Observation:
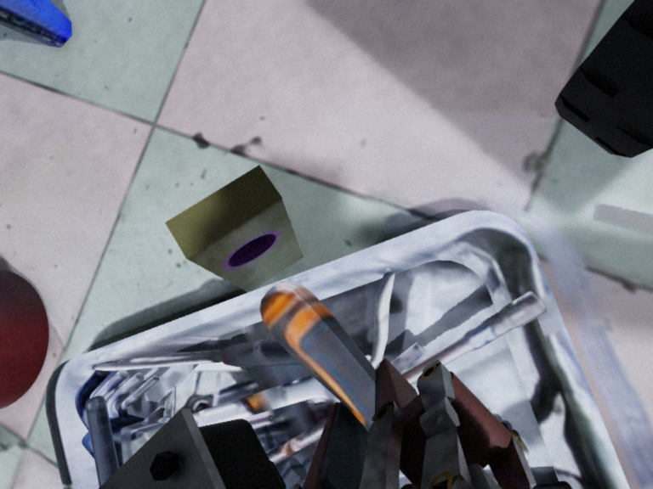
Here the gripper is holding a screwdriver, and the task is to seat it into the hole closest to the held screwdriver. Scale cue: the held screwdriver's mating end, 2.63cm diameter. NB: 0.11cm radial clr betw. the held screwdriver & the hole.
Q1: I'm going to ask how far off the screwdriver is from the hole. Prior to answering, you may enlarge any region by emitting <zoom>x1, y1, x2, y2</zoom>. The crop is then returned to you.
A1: <zoom>110, 129, 470, 489</zoom>
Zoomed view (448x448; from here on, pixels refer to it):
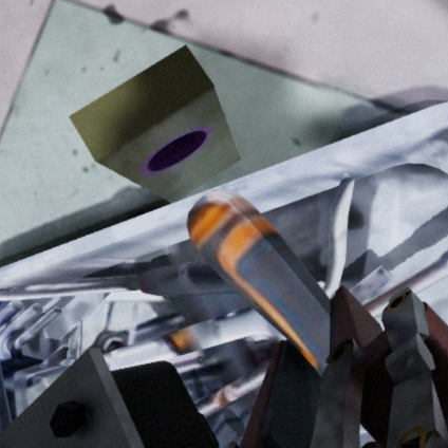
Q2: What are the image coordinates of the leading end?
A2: [200, 199]
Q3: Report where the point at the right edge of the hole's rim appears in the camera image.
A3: [206, 133]
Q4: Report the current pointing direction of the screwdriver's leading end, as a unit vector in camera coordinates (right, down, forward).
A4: [-0.69, -0.72, 0.11]
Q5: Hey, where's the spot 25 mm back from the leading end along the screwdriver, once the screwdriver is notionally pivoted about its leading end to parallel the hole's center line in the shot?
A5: [234, 253]
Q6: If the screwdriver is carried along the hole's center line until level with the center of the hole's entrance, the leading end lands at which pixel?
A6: [168, 150]
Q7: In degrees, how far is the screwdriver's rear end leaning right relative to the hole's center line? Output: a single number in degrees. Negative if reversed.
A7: 10
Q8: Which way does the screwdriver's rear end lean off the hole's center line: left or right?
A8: Right
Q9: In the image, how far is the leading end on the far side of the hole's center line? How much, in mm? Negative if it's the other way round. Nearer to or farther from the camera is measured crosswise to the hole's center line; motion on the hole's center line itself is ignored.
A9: -7.3
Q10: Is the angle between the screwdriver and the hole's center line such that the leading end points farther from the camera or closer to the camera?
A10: Closer
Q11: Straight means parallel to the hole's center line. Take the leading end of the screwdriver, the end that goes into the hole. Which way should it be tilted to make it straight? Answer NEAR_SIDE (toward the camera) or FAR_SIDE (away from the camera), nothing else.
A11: FAR_SIDE
